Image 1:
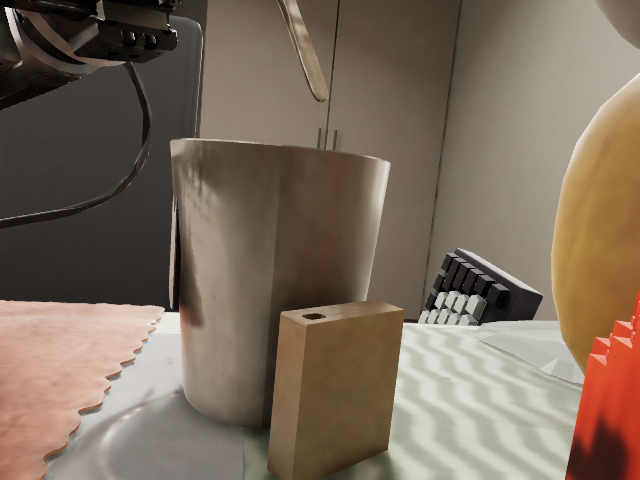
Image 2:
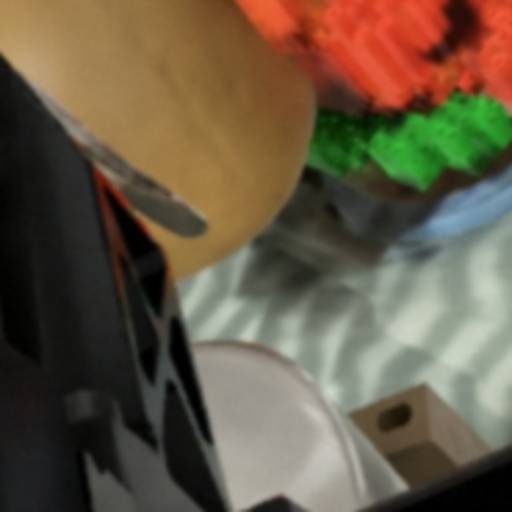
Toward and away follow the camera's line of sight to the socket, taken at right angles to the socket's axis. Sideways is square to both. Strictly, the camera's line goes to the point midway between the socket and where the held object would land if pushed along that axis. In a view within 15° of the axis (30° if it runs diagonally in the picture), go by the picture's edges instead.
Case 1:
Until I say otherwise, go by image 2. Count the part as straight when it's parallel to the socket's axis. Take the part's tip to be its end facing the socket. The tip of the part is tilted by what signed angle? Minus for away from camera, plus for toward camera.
-28°
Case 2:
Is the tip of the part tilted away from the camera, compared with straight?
Yes
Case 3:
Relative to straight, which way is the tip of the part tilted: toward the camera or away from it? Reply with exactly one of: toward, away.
away
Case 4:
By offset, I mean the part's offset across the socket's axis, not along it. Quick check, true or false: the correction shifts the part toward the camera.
False
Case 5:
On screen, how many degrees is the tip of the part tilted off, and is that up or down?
5°, up
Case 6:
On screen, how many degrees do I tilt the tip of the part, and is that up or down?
5°, down
